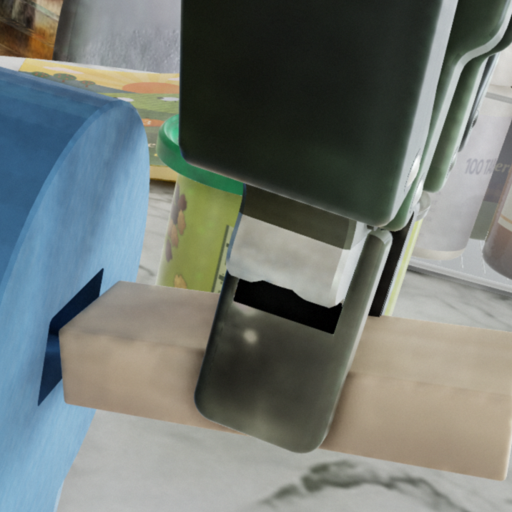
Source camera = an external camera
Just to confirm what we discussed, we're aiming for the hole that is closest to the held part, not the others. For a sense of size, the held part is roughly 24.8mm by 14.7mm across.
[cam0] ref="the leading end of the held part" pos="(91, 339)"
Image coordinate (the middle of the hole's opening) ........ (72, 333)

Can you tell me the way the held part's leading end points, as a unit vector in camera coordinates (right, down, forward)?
[-0.94, -0.14, 0.31]
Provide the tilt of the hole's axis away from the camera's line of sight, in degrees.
75 deg
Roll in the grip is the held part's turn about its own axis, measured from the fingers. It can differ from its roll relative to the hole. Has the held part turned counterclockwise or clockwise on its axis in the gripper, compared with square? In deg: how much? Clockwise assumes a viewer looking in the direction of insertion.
counterclockwise, 8 deg
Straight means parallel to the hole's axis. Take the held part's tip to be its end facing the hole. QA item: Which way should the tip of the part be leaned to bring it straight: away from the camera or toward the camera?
The tip should be leaned 12° toward the camera.
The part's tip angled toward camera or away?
away
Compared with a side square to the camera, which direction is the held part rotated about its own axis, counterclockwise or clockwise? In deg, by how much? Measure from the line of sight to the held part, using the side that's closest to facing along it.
counterclockwise, 28 deg
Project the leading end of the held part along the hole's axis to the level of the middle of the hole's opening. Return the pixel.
(72, 333)
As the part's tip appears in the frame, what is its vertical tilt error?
Tip tilted down
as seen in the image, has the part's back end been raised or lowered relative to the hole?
it's been raised.
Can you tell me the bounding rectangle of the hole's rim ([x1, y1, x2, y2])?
[36, 266, 104, 408]
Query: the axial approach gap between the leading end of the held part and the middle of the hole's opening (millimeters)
3.7 mm
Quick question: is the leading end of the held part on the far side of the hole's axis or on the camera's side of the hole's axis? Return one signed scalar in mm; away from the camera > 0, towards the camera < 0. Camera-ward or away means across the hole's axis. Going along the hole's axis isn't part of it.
0.0
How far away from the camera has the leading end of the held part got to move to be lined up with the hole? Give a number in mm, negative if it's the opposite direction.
0.0
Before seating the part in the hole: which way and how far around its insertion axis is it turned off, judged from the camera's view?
counterclockwise 2°
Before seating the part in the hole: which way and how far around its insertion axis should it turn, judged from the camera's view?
clockwise 2°
